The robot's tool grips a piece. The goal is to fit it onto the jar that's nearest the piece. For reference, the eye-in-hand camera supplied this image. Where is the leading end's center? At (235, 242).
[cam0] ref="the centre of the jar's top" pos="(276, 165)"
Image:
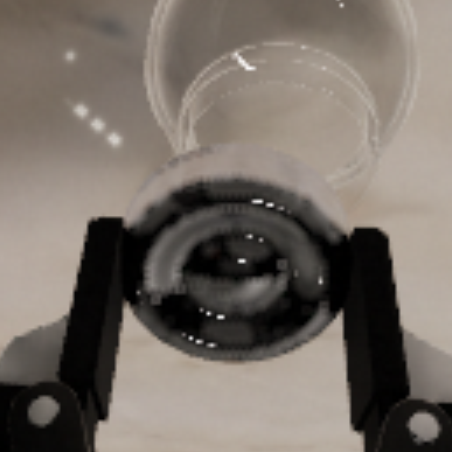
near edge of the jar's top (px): (284, 74)
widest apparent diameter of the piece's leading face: 226 px
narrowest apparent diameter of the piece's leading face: 185 px
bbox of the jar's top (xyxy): [175, 75, 380, 240]
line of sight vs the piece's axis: 35°
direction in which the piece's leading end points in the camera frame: [0.01, -0.51, 0.86]
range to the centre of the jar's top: 15.6 cm
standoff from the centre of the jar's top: 11 mm
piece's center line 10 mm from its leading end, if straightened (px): (232, 273)
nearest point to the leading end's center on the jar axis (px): (275, 195)
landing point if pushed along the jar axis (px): (238, 212)

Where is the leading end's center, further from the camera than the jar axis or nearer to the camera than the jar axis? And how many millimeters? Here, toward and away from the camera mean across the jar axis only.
15 mm further

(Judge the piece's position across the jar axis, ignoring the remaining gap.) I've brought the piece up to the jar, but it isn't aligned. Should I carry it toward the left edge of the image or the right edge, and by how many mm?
The right edge, 8 mm

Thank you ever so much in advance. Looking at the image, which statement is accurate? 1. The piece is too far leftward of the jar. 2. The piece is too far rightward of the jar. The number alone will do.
1

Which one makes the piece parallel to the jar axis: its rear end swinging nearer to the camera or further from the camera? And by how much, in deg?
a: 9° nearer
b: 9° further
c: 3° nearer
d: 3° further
b

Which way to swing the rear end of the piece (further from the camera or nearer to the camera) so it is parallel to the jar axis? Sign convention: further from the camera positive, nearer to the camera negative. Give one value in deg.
9

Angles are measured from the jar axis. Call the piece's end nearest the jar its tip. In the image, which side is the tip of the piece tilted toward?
Left

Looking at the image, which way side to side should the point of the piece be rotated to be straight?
Right
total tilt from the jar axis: 9°
